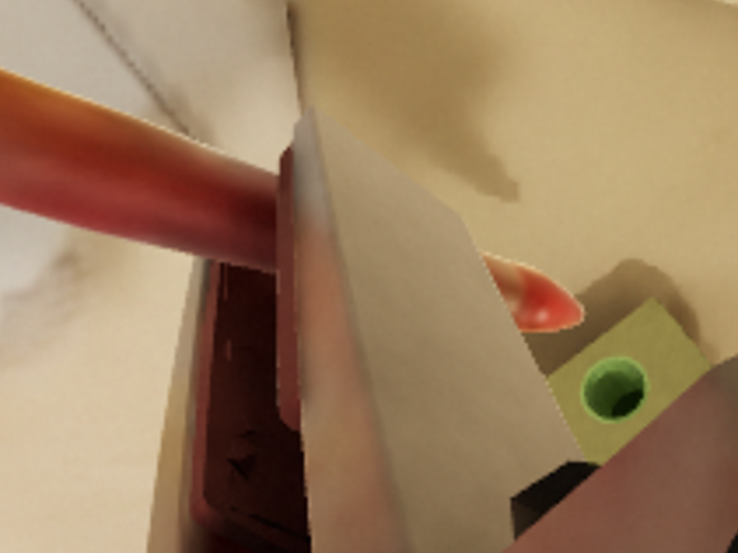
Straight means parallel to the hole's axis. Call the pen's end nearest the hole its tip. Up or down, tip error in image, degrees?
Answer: Up 16°

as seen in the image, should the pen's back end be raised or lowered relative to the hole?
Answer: it should be raised.

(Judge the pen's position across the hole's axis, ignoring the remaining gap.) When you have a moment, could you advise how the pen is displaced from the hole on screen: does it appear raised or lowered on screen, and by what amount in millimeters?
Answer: Raised, 3.1 mm

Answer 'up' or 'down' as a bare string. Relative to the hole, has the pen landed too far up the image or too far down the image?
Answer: up

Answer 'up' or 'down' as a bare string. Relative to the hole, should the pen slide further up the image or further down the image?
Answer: down

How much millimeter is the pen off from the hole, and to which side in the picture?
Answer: 1.5 mm to the right

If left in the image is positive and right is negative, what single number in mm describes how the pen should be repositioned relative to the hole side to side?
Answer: +1.5 mm

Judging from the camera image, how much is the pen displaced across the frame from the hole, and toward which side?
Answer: 1.5 mm toward the right

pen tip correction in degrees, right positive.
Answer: -7

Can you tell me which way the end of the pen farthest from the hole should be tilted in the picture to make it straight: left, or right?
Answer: Right

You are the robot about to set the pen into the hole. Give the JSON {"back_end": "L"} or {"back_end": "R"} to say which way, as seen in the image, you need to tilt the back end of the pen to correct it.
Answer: {"back_end": "R"}
